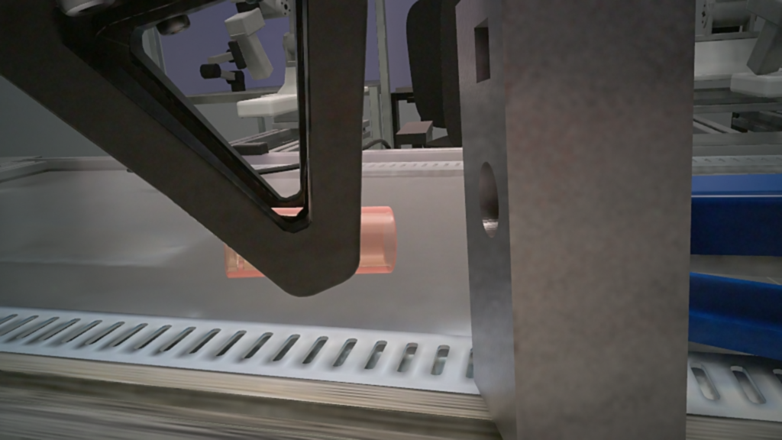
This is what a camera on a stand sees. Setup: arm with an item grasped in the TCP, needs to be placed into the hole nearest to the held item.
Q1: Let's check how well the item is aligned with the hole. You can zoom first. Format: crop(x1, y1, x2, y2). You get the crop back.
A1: crop(300, 110, 520, 330)
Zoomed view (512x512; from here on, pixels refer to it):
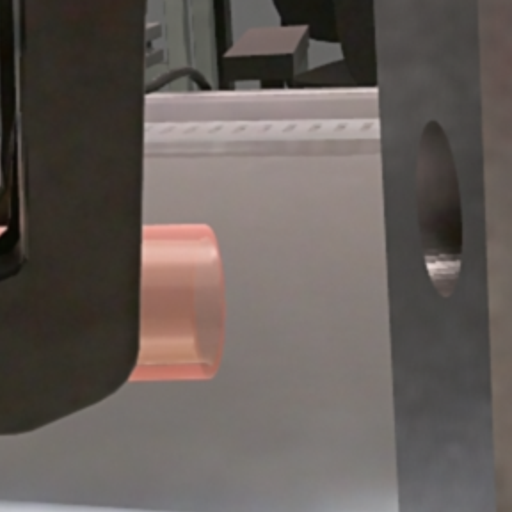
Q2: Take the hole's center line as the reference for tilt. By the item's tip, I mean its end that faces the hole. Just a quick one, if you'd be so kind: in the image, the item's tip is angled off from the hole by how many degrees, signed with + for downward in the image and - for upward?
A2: +4°
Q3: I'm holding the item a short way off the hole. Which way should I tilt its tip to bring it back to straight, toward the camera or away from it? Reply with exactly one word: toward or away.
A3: toward
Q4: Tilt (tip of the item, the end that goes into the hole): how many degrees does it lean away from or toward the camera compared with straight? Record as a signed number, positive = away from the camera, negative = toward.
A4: 9°
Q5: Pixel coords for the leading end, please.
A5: (207, 301)
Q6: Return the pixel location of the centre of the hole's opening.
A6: (437, 208)
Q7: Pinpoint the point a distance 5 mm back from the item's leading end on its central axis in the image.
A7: (156, 303)
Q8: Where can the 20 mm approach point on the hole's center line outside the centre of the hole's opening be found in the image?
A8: (232, 226)
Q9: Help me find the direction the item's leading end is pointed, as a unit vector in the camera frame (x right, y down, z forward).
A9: [0.98, -0.02, 0.22]
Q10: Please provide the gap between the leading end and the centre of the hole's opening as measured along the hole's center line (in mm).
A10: 22.9 mm
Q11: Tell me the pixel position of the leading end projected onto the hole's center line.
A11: (202, 228)
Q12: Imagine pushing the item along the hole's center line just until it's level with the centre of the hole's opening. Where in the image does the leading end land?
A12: (440, 281)
